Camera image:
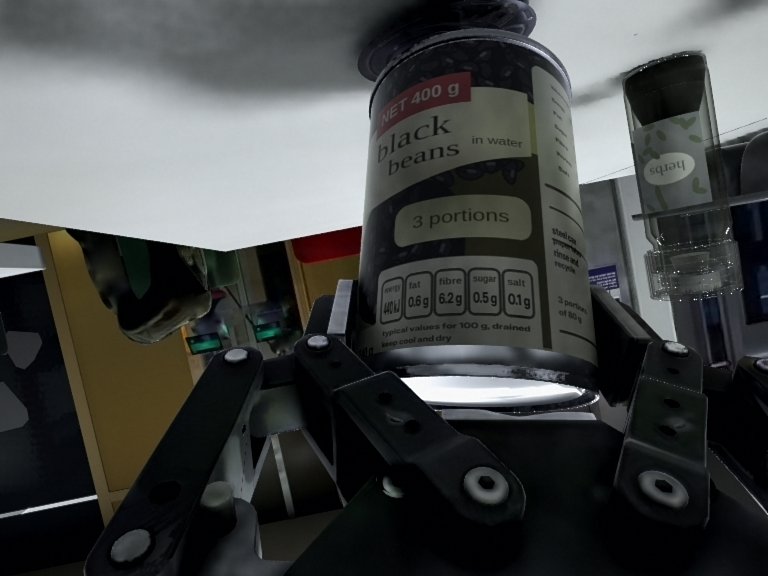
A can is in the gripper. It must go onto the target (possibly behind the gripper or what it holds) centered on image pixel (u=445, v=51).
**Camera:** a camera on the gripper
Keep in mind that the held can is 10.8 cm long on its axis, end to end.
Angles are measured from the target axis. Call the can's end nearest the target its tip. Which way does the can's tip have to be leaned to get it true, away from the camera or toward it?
Toward
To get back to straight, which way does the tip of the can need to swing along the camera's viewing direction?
Toward the camera
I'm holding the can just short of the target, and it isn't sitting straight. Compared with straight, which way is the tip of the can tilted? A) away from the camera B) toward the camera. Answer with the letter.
A
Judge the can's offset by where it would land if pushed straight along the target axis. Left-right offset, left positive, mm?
-3.9 mm
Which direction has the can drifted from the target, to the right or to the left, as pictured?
It has drifted to the right.
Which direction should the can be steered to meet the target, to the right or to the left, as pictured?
It should be steered to the left.
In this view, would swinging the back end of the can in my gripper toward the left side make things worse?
Yes
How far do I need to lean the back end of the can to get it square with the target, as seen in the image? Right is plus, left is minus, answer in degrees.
7.8°
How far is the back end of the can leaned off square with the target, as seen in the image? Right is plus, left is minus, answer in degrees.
-7.8°
